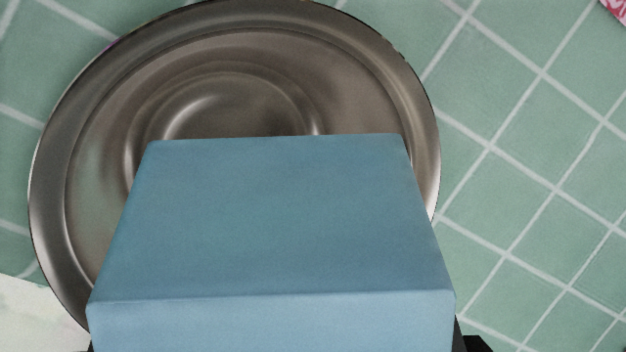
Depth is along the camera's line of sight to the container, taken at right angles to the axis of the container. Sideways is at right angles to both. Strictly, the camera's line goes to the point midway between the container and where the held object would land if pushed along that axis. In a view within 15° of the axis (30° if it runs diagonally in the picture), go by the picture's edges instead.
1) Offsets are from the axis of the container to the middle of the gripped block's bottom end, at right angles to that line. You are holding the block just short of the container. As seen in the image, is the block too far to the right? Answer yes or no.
Yes

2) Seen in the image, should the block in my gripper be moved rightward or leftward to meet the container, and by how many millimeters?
Leftward, 1.9 mm

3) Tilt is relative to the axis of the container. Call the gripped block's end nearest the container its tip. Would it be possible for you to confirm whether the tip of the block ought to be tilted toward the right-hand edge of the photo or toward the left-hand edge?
It ought to be tilted toward the left-hand edge.
